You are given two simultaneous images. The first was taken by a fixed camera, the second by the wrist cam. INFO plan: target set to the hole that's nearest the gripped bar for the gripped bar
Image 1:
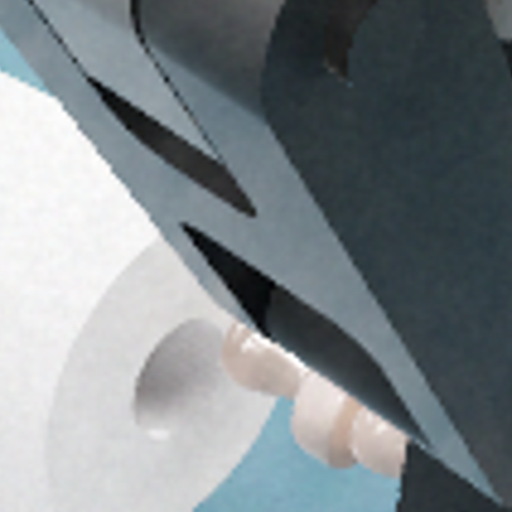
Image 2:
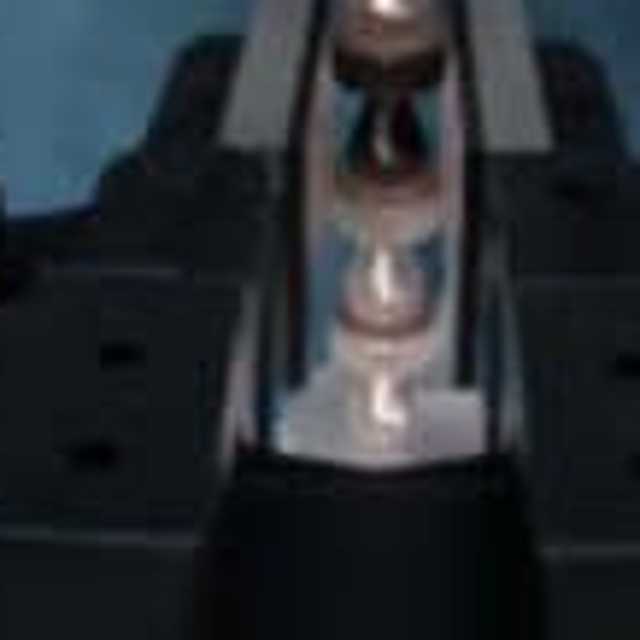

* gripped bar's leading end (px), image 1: (238, 336)
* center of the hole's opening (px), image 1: (179, 378)
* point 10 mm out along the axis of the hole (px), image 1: (260, 425)
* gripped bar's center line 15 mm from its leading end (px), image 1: (360, 413)
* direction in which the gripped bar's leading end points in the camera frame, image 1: [-0.76, -0.50, 0.43]
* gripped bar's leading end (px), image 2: (382, 430)
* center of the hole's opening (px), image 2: (444, 428)
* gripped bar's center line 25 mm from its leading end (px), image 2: (386, 236)
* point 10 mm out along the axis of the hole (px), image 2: (447, 359)
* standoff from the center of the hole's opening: 1 mm
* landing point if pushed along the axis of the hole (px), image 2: (382, 438)
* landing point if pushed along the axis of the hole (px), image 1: (228, 330)

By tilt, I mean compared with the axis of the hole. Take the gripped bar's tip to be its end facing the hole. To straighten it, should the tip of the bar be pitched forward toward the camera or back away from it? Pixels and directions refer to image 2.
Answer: The tip should be pitched back away from the camera.

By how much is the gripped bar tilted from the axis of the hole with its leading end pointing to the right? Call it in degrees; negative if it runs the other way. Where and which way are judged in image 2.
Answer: 0

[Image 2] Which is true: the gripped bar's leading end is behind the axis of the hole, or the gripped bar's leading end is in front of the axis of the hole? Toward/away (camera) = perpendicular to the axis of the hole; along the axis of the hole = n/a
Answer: in front

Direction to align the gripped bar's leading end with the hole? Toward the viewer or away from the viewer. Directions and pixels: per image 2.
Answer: away
